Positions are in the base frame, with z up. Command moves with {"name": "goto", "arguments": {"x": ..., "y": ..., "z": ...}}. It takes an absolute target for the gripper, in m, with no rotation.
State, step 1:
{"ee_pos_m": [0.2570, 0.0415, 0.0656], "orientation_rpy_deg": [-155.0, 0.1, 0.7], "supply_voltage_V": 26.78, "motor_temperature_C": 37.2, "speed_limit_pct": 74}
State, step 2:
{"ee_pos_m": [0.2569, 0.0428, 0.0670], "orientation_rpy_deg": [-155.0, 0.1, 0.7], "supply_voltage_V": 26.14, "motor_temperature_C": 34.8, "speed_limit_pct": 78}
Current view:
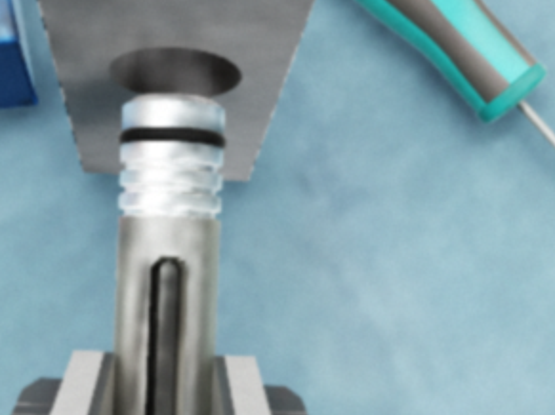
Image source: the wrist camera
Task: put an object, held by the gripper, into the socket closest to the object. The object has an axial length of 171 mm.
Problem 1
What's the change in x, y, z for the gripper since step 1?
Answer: [-0.0001, 0.0013, 0.0014]
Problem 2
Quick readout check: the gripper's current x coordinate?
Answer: 0.2569
